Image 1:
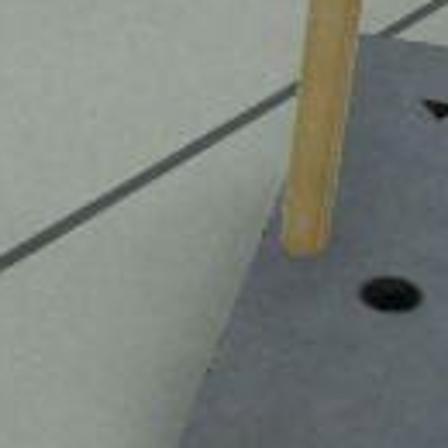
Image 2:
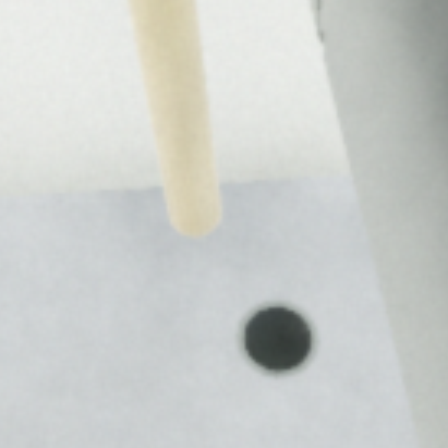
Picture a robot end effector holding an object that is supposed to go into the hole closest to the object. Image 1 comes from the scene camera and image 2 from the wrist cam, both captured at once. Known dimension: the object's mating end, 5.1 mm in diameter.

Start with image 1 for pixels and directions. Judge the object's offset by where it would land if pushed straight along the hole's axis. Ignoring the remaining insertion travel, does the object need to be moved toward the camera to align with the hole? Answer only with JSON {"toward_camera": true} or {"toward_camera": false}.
{"toward_camera": false}

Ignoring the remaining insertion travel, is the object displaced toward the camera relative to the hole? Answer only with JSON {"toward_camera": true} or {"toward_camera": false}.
{"toward_camera": true}

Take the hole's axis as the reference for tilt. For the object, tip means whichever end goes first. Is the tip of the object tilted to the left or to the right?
The tip is tilted to the left.

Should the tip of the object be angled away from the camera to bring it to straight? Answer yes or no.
no

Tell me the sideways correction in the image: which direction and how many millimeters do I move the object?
Right, 10.1 mm
